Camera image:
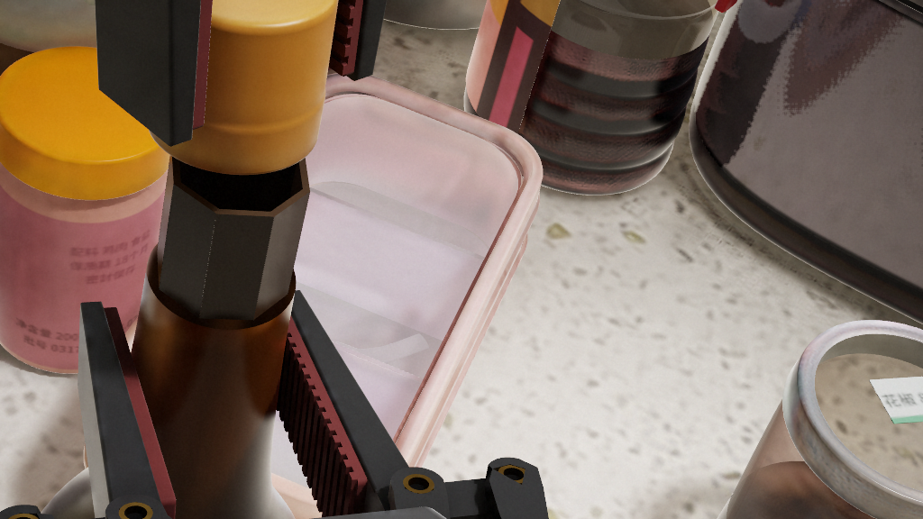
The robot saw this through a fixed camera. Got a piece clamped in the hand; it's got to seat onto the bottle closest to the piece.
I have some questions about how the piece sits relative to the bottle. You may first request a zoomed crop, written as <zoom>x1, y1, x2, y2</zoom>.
<zoom>100, 0, 410, 310</zoom>
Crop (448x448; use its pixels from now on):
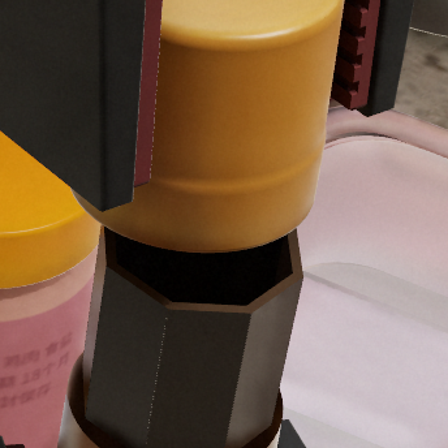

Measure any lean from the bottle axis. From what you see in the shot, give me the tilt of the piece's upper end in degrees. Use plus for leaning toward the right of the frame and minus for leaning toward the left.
-3°

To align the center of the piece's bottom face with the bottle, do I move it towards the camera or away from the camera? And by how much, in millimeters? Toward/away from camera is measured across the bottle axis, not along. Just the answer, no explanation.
towards, 3.1 mm

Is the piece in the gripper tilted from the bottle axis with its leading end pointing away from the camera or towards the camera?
towards

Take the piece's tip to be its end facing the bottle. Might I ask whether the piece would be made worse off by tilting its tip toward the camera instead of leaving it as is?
Yes

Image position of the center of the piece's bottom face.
(192, 182)

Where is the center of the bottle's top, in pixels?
(203, 242)

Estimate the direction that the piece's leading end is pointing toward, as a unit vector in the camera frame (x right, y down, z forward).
[-0.16, 0.78, 0.60]

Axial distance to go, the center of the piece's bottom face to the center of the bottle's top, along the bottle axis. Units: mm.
7.4 mm

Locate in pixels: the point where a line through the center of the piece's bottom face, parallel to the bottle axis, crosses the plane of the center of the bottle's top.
(185, 224)
